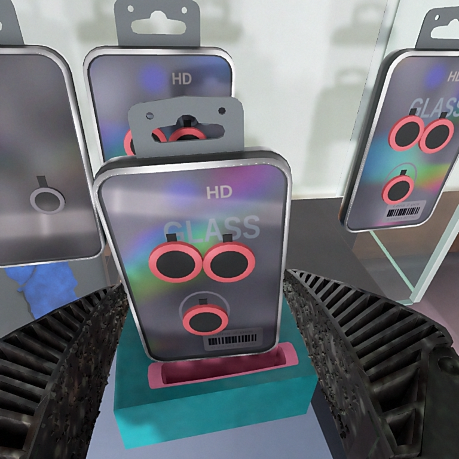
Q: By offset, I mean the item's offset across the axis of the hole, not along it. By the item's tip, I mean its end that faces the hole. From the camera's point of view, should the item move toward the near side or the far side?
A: Toward the far side.
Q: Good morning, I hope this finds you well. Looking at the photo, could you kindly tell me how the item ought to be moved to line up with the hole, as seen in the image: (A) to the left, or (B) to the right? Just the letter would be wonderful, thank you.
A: B
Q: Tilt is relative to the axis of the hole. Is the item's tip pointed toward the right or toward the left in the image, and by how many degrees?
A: Toward the right, 4°
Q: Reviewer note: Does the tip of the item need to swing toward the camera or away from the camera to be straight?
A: The tip needs to swing 2° toward the camera.
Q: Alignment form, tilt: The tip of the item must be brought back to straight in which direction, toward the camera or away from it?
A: The tip must be brought back 2° toward the camera.
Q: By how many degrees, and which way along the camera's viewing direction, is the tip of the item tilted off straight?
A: 2° away from the camera
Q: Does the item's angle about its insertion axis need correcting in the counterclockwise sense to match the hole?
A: Yes.
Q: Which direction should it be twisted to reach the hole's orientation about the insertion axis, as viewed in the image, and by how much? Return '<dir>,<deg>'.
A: counterclockwise,7
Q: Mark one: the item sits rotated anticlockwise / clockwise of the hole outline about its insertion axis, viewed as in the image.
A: clockwise
